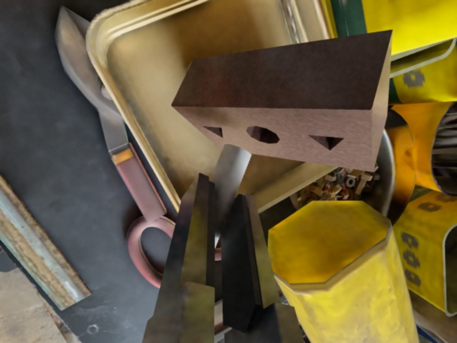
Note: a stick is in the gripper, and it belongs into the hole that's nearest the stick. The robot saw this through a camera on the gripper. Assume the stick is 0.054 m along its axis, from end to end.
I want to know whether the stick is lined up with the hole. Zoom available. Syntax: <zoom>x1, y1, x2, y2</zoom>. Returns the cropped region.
<zoom>150, 70, 320, 240</zoom>
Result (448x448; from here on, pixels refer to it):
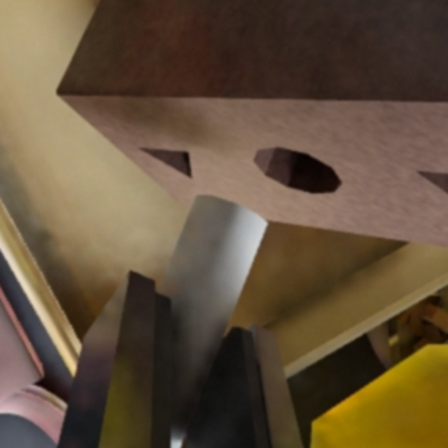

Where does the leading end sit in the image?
(231, 211)

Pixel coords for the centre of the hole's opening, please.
(296, 171)

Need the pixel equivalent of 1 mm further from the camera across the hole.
2.5

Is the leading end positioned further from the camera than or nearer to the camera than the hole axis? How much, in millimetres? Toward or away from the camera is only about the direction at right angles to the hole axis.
Nearer, 1.2 mm

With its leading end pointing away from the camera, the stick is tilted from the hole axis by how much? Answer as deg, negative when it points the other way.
-5

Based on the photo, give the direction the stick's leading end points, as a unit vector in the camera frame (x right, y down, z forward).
[0.37, -0.92, 0.13]

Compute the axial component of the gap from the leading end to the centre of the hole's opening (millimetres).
10.6 mm

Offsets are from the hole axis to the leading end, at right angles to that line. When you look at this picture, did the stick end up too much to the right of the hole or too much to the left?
left

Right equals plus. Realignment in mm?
7.5 mm

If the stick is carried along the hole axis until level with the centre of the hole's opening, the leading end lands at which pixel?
(254, 152)

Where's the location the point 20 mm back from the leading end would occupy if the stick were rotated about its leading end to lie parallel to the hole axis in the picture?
(184, 330)
